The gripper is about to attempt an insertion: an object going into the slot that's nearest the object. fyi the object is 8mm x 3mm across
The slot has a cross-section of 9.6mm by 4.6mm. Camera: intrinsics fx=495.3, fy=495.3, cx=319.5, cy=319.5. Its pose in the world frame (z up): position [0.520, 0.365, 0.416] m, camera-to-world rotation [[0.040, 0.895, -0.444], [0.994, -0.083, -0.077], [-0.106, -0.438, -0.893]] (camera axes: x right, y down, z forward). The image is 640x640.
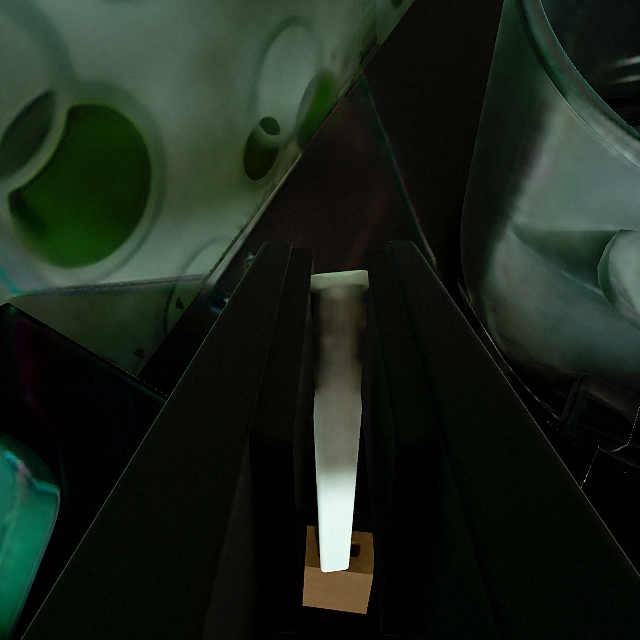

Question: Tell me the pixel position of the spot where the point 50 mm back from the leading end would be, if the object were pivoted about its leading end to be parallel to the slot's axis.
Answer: (340, 467)

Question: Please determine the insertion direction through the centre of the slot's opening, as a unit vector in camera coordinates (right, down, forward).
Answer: [0.00, 0.75, 0.66]

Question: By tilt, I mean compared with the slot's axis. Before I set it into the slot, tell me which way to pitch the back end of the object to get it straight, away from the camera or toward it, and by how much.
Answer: Away from the camera by 5°

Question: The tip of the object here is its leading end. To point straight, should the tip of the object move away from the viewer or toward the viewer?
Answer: toward

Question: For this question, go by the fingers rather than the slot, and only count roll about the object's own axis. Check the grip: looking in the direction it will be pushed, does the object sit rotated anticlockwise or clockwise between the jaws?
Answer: It sits rotated anticlockwise between the jaws.

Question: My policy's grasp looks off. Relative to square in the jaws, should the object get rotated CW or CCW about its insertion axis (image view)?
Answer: CW

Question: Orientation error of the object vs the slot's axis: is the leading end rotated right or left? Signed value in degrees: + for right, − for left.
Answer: +1

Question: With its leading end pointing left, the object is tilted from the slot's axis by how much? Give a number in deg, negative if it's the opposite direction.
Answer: -1

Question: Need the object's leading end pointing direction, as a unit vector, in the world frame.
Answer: [0.29, -0.10, -0.95]

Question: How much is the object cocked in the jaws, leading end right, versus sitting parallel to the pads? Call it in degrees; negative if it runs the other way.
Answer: 0

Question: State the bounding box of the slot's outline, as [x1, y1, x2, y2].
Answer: [327, 539, 360, 557]

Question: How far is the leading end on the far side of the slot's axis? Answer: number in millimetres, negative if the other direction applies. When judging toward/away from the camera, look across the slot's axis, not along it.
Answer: -6.1

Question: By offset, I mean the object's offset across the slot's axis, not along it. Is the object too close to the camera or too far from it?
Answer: Too close

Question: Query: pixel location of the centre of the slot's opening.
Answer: (344, 548)

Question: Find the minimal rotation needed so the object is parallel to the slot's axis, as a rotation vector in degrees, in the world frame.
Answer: [-1, -5, 0]

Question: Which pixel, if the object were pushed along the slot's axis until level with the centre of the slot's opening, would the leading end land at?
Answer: (334, 568)

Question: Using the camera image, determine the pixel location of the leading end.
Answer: (334, 565)

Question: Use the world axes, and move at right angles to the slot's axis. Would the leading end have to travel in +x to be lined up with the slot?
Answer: No

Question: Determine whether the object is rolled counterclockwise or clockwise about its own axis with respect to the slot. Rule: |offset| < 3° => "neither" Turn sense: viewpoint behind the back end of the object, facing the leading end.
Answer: Counterclockwise

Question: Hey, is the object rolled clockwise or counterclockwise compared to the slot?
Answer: Counterclockwise
